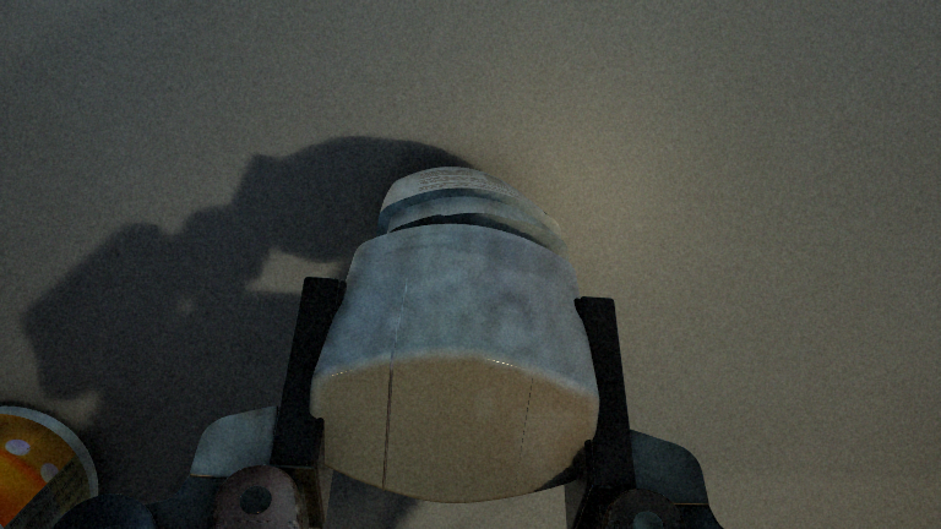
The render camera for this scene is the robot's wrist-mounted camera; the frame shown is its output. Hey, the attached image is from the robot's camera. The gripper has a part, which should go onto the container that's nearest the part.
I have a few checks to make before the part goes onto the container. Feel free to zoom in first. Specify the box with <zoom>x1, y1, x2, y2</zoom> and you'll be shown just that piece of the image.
<zoom>270, 160, 630, 520</zoom>
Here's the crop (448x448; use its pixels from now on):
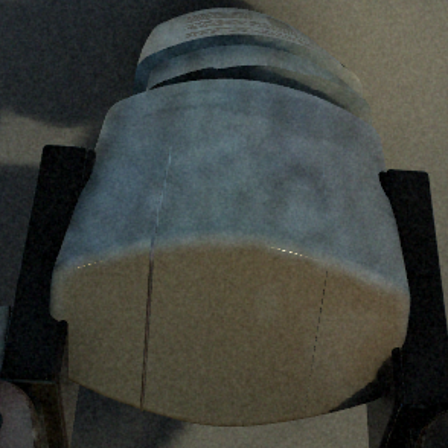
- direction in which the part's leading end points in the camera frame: [0.01, -0.45, 0.89]

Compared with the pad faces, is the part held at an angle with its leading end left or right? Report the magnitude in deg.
right, 1 degree
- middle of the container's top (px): (256, 139)

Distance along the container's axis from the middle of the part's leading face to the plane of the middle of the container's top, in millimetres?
Hard to tell from nearly end-on: about 3 to 21 mm. A look from the side would settle it.

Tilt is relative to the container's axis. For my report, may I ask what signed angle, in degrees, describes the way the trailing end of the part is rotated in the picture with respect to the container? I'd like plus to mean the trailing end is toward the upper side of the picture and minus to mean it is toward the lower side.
-16°

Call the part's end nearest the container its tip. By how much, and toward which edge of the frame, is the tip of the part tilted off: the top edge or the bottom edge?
16° toward the top edge
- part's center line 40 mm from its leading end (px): (234, 313)

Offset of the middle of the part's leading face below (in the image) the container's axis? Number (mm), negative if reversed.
2.6
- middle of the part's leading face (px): (240, 163)

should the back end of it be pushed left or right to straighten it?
right
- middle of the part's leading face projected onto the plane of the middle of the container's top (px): (238, 154)
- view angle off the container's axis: 12 degrees
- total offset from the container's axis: 4.1 mm
